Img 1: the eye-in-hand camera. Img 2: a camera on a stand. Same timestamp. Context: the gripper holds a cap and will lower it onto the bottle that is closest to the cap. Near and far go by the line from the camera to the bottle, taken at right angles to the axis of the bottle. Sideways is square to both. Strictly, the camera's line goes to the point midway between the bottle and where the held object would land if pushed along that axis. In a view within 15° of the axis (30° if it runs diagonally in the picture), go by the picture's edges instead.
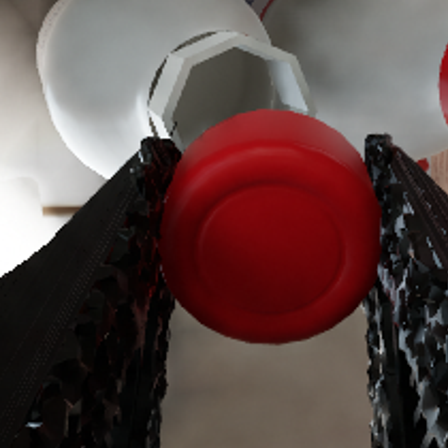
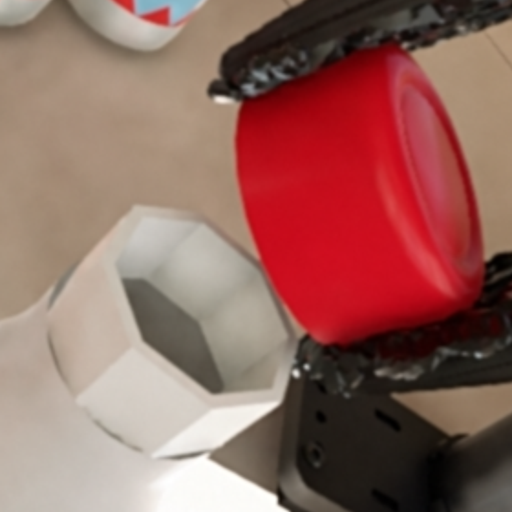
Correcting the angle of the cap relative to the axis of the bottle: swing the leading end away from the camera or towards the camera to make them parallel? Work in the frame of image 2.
away
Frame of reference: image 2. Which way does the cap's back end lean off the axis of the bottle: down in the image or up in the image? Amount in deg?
down, 21°
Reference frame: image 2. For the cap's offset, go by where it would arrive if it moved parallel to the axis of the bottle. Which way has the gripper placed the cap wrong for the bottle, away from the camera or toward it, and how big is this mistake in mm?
Away from the camera, 13 mm.
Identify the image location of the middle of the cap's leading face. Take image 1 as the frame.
x=270, y=209
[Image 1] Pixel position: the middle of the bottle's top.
x=241, y=115
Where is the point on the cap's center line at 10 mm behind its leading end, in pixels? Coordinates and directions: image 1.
x=270, y=239
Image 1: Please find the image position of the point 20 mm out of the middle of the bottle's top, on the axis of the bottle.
x=291, y=137
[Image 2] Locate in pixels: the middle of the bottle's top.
x=206, y=302
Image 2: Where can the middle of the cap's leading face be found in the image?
x=310, y=211
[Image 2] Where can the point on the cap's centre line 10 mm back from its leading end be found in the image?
x=398, y=183
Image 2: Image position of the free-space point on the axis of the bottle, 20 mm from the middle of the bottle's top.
x=347, y=182
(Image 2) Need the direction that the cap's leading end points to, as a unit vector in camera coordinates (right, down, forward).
[-0.90, 0.24, 0.36]
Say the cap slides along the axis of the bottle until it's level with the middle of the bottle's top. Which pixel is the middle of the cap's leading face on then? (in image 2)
x=259, y=255
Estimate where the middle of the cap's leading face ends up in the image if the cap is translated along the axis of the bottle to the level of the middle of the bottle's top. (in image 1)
x=251, y=195
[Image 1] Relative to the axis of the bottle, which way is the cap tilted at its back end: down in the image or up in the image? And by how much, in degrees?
down, 7°
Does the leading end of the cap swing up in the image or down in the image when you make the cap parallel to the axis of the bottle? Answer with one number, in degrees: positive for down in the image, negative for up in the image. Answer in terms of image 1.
7
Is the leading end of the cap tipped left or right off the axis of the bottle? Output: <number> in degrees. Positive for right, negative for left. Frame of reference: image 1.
20
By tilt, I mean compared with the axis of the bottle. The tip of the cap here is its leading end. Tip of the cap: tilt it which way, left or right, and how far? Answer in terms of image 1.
20° to the left
